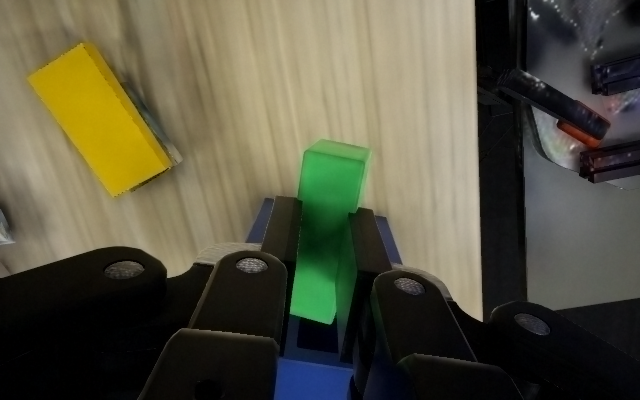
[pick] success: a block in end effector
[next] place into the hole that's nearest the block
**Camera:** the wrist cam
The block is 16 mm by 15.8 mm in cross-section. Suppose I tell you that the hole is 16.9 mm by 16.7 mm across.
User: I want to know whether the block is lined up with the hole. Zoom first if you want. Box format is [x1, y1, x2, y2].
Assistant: [120, 100, 420, 400]
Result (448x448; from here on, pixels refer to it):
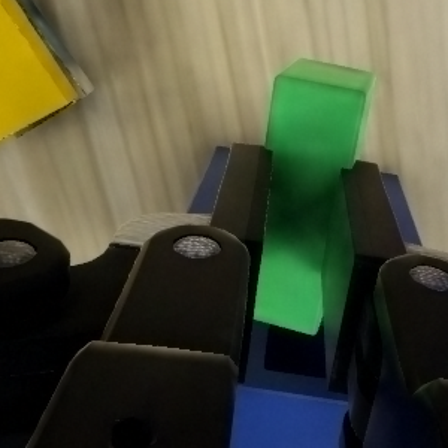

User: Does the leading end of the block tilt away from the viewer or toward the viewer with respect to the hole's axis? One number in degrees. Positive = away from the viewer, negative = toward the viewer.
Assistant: 0

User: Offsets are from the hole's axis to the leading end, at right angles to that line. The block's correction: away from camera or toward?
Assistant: Toward the camera.

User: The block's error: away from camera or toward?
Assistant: Away from the camera.

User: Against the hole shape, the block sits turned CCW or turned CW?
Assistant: CW

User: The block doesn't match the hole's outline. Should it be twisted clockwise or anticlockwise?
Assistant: anticlockwise

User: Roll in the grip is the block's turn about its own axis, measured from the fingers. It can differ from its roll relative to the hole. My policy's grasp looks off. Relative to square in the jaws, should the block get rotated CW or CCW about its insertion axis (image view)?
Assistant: CCW

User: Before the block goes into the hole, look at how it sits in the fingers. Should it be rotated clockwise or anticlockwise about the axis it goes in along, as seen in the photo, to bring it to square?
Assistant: It should be rotated anticlockwise.
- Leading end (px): [285, 306]
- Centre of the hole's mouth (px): [307, 347]
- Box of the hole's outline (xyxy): [263, 317, 349, 382]
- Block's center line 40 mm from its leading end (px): [319, 120]
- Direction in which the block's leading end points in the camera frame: [-0.16, 0.93, 0.33]
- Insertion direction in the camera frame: [-0.16, 0.93, 0.34]
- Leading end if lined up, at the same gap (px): [313, 315]
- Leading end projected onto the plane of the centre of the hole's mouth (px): [279, 338]
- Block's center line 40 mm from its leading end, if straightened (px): [320, 120]
